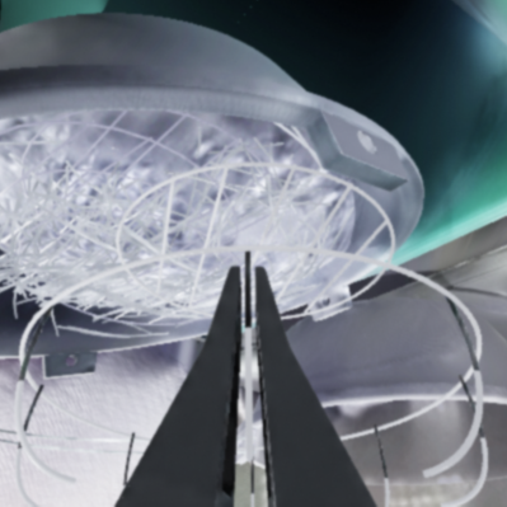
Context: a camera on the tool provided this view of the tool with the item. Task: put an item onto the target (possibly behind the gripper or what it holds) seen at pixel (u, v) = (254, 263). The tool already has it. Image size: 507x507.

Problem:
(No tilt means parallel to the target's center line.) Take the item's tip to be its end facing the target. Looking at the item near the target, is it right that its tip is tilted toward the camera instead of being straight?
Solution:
No
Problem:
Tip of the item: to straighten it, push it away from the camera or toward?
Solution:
Toward
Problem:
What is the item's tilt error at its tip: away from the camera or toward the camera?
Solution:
The tip is off by 6° away from the camera.
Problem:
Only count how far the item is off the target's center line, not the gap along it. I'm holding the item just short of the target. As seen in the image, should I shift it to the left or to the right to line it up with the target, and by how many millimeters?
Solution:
To the right, 2.1 mm
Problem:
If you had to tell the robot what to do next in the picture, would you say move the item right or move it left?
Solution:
I'd say move it right.
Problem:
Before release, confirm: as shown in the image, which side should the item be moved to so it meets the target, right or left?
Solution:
Right
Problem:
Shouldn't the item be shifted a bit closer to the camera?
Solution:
Yes
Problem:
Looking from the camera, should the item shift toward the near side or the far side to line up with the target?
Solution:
Near side
